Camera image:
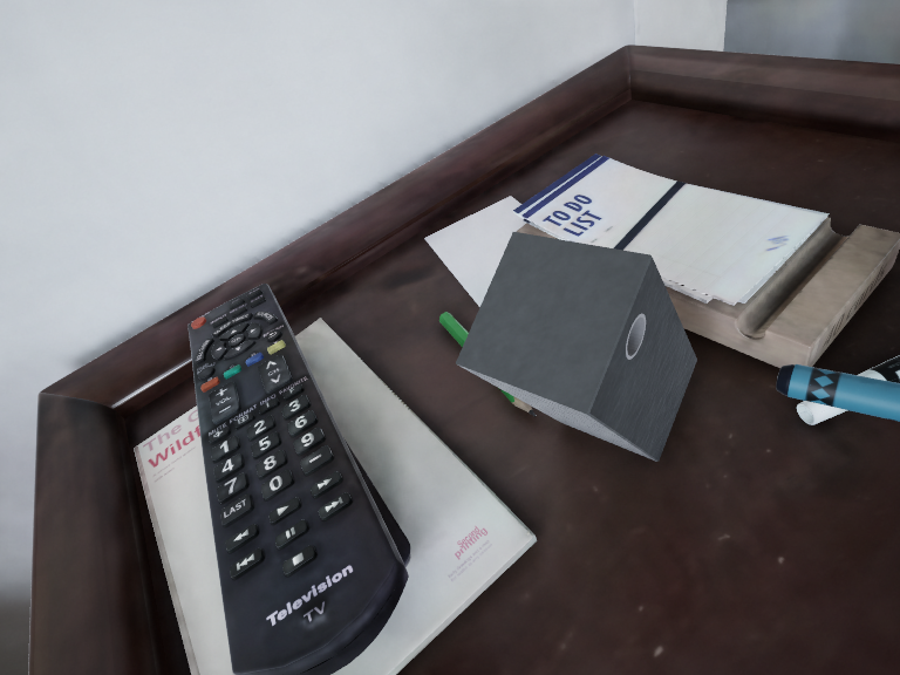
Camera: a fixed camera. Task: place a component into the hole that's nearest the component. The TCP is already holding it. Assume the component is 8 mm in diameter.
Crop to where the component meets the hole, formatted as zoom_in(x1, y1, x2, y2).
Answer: zoom_in(510, 140, 900, 530)
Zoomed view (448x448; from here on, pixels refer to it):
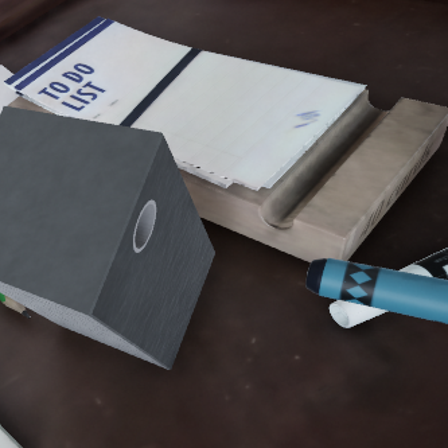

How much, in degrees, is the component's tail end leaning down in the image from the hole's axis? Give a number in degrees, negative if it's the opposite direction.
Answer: -4

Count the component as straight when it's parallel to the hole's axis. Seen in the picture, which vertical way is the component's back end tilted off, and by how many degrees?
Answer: Up, 4°

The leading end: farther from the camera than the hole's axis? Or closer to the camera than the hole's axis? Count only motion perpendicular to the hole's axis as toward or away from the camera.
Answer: Farther

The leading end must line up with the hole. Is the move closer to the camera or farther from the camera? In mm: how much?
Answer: Closer, 7 mm

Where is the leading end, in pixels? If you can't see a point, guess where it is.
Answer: [306, 273]

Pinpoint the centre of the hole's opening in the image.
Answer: [145, 226]

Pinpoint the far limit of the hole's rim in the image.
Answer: [151, 228]

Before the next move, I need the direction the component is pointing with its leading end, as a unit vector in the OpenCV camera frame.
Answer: [-0.76, -0.19, 0.62]

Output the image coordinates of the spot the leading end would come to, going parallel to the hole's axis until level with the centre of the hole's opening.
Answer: [152, 231]
